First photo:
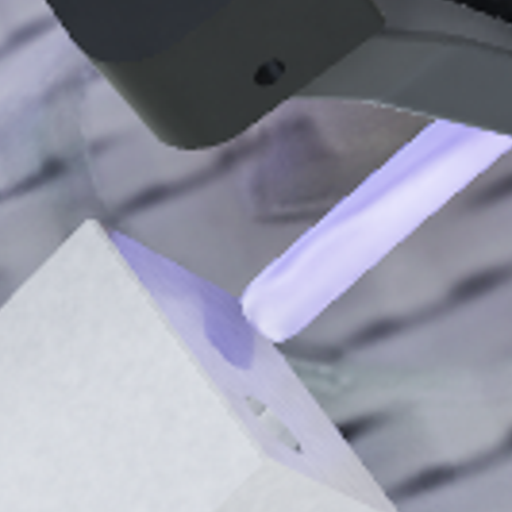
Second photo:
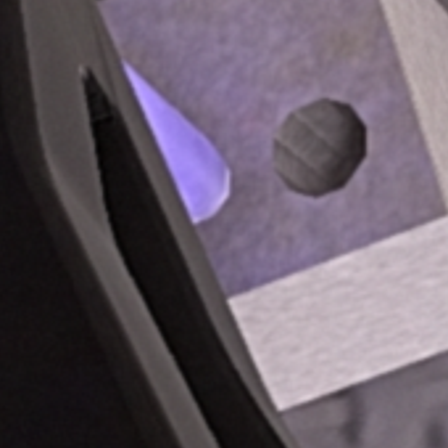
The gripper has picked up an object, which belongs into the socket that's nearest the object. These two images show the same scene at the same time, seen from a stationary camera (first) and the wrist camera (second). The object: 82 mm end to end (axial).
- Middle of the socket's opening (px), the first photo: (273, 423)
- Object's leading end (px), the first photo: (253, 325)
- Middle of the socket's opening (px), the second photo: (319, 147)
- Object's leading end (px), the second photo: (197, 190)
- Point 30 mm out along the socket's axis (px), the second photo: (183, 32)
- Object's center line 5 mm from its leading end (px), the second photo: (174, 167)
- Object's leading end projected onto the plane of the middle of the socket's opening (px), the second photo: (219, 205)
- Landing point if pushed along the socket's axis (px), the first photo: (220, 358)

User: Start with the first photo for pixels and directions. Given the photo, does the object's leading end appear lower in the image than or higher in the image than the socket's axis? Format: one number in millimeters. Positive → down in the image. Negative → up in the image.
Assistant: -8.5

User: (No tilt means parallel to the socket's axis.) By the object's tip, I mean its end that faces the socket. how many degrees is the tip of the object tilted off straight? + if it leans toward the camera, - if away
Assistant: +4°

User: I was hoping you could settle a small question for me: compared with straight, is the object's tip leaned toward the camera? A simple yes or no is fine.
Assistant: Yes

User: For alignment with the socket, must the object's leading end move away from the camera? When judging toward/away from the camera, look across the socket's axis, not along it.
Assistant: No

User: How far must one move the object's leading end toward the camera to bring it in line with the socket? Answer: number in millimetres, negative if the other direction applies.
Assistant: 3.9

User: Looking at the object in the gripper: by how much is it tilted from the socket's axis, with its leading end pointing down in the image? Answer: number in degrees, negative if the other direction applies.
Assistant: -5

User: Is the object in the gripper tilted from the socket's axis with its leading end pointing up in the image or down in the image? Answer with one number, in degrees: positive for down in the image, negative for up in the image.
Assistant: -5

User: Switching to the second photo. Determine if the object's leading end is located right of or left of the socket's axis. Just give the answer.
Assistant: Left

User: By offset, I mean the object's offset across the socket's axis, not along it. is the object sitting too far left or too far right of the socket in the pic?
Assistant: too far left
